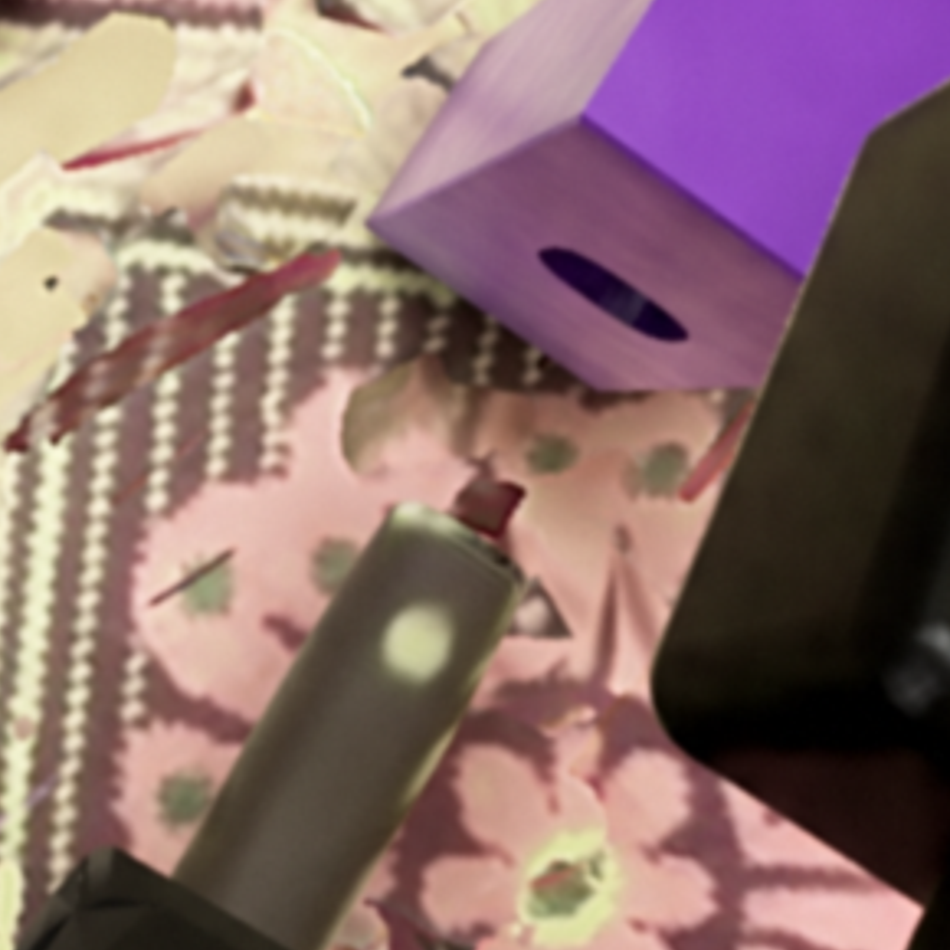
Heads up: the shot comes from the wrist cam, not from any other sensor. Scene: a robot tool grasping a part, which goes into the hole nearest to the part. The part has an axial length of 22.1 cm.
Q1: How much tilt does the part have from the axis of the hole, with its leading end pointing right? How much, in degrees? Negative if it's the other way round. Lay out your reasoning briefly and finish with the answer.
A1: Leading end at (465,535)
30 mm back along its center line: (332,766)
If it were straight, that would be at (327,762)
The difference has a component of 6.4 px right
At about 8.84 px/mm, that's 6.4 / 8.84 = 0.7 mm
Its back end leans asin(0.7 / 30) = 1° that way, so its leading end points left
Answer: -1
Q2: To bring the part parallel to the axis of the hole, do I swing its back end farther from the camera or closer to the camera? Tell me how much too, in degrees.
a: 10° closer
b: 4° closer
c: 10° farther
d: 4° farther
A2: d
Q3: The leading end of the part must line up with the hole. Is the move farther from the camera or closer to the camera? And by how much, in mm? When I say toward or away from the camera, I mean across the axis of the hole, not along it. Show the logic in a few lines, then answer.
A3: Leading end at (465,535), hole at (612,295)
Gap along the axis ≈ 33.3 mm
Pushed straight in, it lands at (605,304)
Its miss has a component of 11.5 px farther from the camera
Scale that way ≈ 2.02 px/mm
Offset = 11.5 / 2.02 = 5.7 mm
Answer: Closer, 5.7 mm
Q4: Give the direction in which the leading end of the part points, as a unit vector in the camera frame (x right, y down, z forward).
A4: [0.50, -0.80, 0.33]
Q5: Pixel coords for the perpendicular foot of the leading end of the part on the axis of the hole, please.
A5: (468,532)
